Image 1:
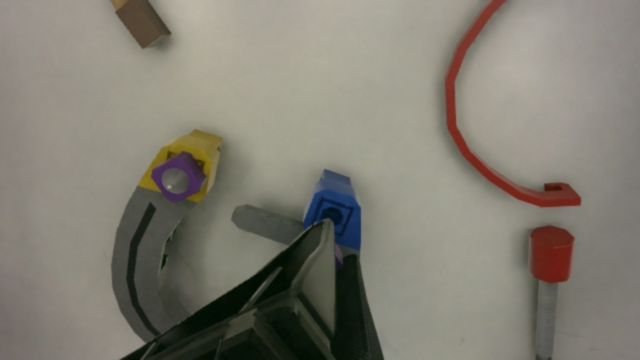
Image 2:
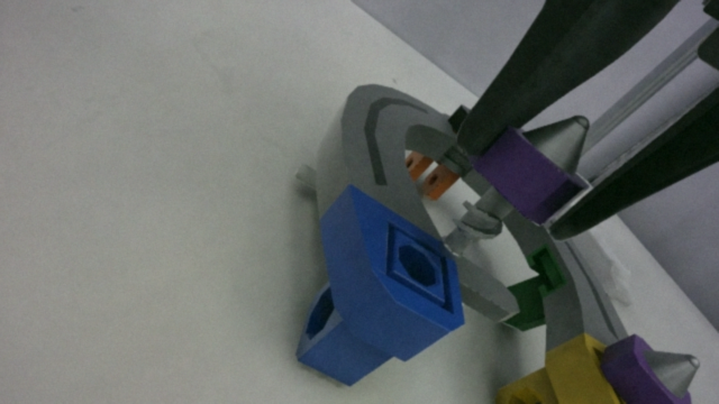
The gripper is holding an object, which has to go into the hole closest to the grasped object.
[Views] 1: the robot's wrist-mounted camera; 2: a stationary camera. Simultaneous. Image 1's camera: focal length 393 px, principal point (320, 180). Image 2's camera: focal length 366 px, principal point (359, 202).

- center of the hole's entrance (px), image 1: (331, 217)
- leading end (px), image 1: (317, 225)
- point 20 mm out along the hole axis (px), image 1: (331, 235)
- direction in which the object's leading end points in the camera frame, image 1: [0.01, -0.44, 0.90]
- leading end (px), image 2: (445, 252)
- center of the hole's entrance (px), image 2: (419, 263)
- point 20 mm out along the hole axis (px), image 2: (477, 213)
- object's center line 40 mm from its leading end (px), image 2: (569, 133)
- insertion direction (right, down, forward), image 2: [-0.57, 0.64, 0.51]
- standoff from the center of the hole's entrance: 3 mm
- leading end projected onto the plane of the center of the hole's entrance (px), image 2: (436, 260)
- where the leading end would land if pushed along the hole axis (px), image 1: (317, 222)

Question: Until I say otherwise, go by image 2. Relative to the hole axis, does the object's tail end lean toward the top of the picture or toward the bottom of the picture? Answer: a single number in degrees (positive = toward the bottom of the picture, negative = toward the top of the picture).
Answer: -4

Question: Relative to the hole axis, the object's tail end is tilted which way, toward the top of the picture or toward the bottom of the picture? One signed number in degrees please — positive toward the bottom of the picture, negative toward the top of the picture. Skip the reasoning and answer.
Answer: -4

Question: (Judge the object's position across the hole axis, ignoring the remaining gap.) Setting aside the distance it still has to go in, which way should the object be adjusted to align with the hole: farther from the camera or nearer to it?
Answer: Nearer

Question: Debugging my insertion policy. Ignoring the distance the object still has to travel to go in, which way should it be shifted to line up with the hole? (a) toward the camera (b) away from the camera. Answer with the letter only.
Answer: a

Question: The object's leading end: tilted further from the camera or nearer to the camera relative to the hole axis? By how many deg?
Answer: nearer, 2 degrees

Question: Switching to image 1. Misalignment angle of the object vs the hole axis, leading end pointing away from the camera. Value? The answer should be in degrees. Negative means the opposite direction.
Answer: -4

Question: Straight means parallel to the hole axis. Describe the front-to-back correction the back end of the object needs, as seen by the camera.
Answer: Leaning toward the camera
